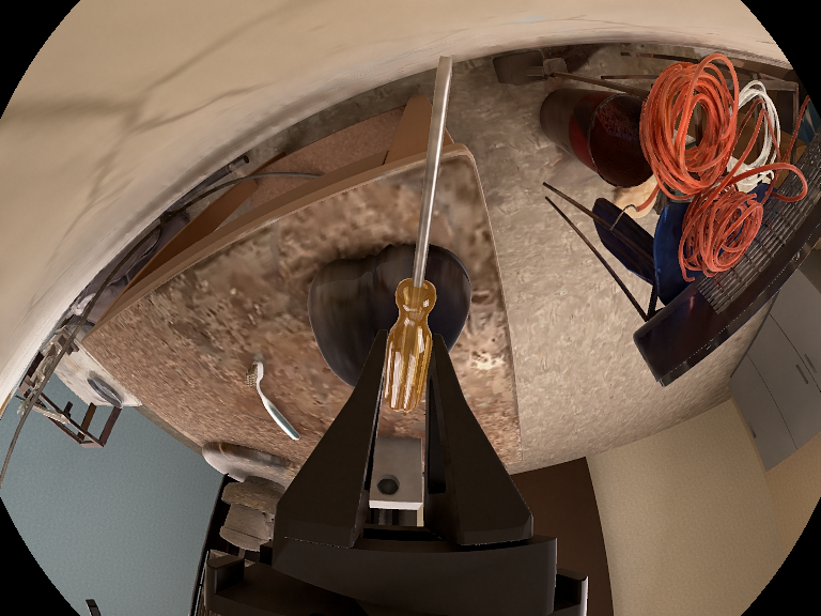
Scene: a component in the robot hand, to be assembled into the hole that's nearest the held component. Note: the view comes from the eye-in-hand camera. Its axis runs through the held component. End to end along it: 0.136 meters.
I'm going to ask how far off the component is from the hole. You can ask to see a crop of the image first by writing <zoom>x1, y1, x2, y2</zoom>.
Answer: <zoom>290, 300, 550, 560</zoom>
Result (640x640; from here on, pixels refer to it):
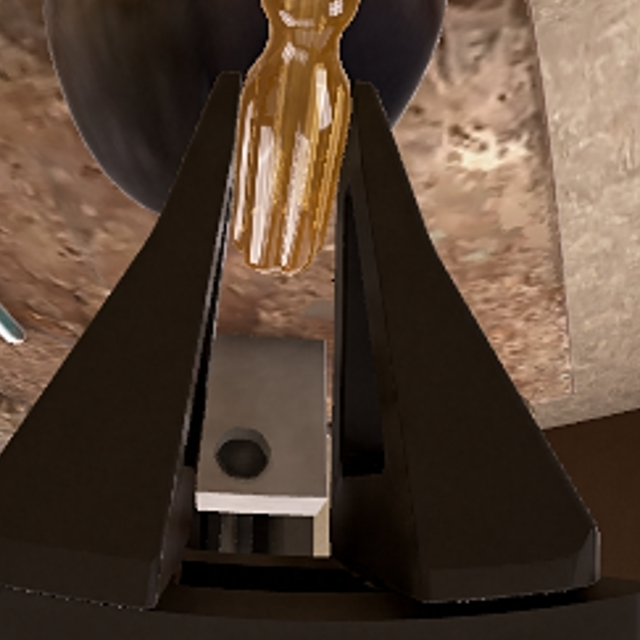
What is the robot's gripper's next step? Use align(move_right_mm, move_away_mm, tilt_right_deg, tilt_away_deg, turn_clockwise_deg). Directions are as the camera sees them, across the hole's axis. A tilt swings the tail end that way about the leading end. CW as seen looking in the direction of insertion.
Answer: align(0.1, -1.5, 1, -4, 0)
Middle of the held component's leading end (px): (276, 248)
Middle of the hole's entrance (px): (242, 452)
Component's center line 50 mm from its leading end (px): (302, 50)
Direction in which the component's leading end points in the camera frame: [-0.09, 0.79, 0.61]
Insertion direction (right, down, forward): [-0.10, 0.74, 0.66]
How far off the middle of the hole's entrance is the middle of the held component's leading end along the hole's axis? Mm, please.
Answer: Unclear at this size: about 129 to 158 mm. A closer look would settle it.
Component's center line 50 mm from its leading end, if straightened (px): (305, 68)
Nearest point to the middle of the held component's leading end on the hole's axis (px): (275, 255)
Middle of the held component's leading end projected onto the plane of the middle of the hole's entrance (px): (243, 448)
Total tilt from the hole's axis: 4 deg
